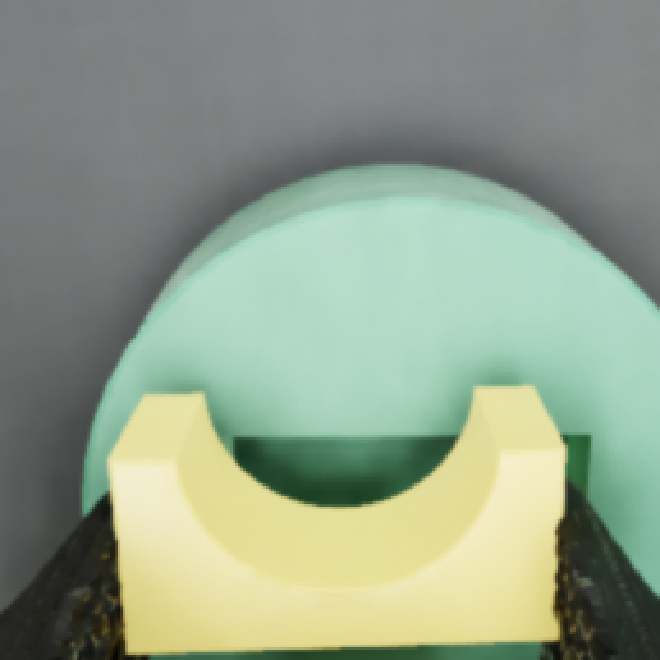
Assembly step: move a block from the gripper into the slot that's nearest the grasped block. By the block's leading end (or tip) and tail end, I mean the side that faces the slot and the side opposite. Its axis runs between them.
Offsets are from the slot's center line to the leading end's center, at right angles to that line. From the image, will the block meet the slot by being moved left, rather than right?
No

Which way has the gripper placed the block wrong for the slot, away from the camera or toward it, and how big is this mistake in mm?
Toward the camera, 12.9 mm.

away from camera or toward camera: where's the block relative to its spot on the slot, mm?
toward camera, 12.9 mm

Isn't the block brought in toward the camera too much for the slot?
Yes
